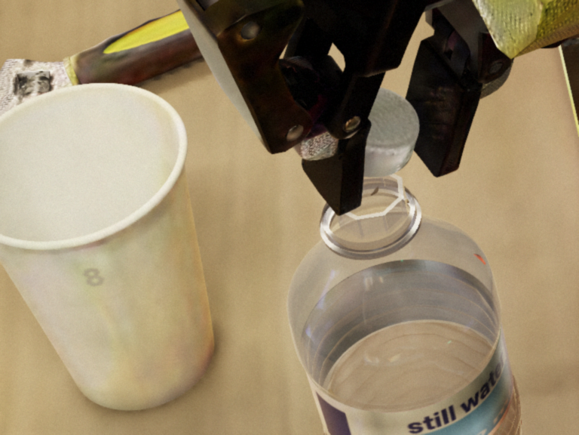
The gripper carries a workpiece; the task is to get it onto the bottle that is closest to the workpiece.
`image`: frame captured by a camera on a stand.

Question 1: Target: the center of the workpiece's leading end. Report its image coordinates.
[367, 142]
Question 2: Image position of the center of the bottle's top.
[368, 193]
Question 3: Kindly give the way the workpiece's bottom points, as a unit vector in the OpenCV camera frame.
[-0.09, 0.62, 0.78]
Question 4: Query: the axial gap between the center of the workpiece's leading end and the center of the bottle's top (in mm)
11.9
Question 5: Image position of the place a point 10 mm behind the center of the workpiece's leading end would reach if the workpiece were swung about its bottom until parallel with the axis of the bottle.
[361, 116]
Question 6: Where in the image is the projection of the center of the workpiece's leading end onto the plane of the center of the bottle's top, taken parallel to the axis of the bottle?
[374, 172]
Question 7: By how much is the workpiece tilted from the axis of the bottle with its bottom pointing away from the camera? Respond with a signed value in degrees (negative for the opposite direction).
9
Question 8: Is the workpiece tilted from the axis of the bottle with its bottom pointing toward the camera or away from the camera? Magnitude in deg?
9° away
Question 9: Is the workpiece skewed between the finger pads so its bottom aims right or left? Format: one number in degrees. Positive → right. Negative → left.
1
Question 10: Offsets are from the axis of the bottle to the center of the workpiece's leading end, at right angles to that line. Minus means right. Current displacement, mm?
-3.3 mm
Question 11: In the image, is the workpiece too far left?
No
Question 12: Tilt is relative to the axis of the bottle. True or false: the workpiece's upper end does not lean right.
false
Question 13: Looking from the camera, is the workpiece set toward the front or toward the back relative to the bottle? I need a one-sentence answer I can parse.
It is set toward the back.
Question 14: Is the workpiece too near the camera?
No
